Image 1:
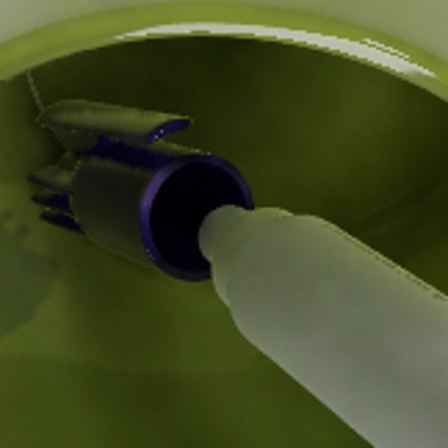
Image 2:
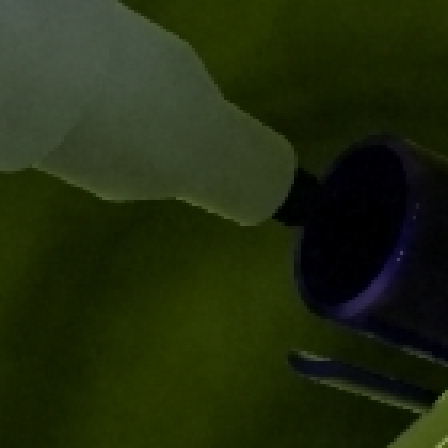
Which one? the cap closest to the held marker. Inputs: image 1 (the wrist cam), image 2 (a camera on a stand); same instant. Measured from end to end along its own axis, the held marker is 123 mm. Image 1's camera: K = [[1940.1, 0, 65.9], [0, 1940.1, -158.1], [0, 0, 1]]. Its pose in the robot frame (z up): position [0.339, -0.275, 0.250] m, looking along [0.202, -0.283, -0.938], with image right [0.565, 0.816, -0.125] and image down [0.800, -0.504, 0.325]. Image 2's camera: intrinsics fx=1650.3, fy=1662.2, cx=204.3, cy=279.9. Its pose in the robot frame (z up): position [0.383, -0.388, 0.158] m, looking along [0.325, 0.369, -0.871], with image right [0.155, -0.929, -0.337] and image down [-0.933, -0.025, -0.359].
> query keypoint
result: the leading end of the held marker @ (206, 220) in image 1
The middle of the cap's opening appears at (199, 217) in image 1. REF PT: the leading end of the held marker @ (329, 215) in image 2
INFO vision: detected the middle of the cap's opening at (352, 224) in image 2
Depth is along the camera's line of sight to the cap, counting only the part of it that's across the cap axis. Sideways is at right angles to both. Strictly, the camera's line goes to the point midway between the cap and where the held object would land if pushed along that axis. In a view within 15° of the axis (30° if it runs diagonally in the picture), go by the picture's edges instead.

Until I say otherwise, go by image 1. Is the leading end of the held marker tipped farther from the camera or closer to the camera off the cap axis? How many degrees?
5 deg farther
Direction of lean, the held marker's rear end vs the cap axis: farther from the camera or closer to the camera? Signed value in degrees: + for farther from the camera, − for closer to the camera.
-5
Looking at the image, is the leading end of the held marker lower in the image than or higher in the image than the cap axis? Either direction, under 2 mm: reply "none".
none
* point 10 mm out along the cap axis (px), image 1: (236, 230)
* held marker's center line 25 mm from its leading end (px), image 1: (282, 276)
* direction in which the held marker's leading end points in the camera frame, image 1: [-0.26, -0.05, 0.96]
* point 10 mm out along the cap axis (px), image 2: (249, 181)
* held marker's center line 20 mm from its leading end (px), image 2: (136, 115)
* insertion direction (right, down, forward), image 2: [0.82, 0.31, 0.49]
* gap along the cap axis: 2.4 mm
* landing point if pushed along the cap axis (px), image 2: (353, 225)
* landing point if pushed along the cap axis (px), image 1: (197, 217)
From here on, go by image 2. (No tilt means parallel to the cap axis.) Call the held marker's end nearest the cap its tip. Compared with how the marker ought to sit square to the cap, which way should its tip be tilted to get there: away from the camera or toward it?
Toward it
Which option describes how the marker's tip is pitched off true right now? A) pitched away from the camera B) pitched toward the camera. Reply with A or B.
A
